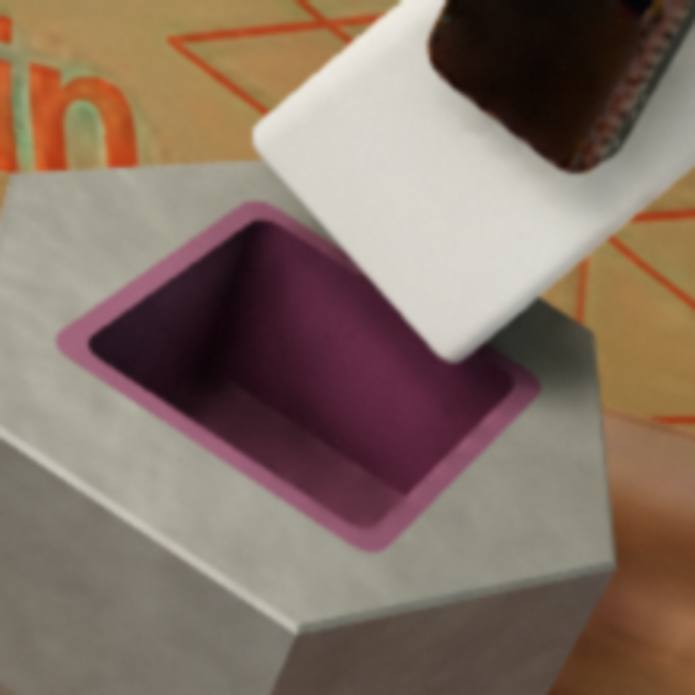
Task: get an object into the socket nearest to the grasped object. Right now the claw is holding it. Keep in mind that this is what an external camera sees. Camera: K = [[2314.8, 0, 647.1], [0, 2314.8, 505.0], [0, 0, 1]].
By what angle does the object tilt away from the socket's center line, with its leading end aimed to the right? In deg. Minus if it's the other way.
-21.7
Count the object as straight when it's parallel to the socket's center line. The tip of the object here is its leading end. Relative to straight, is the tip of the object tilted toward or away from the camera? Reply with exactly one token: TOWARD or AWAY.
AWAY
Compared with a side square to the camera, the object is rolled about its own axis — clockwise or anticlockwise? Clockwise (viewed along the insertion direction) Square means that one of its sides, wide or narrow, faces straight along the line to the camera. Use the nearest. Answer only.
Anticlockwise
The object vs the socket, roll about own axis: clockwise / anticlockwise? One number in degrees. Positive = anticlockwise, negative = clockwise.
4.0
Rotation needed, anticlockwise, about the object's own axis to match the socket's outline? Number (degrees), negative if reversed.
-4.0
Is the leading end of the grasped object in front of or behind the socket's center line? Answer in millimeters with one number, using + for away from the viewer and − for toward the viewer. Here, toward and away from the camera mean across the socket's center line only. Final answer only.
25.1
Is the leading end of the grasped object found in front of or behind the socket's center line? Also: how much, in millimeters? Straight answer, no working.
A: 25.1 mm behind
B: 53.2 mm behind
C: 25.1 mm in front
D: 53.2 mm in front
A
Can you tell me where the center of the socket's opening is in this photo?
(311, 364)
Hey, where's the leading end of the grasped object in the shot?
(414, 189)
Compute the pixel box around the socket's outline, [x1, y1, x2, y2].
[78, 213, 521, 535]
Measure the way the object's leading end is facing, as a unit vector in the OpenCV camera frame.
[-0.67, 0.40, 0.63]
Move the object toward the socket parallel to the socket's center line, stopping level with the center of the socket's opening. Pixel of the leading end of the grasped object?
(387, 256)
